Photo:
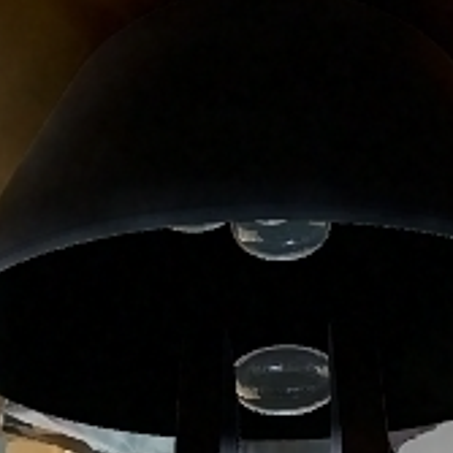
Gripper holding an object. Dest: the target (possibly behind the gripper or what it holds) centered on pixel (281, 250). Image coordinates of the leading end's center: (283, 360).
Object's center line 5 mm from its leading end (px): (284, 388)
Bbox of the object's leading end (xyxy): [232, 340, 335, 377]
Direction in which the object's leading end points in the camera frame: [-0.01, -0.86, 0.52]
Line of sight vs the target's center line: 62 degrees
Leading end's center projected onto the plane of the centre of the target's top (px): (281, 250)
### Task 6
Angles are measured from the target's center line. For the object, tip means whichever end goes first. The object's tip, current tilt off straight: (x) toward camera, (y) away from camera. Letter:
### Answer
y
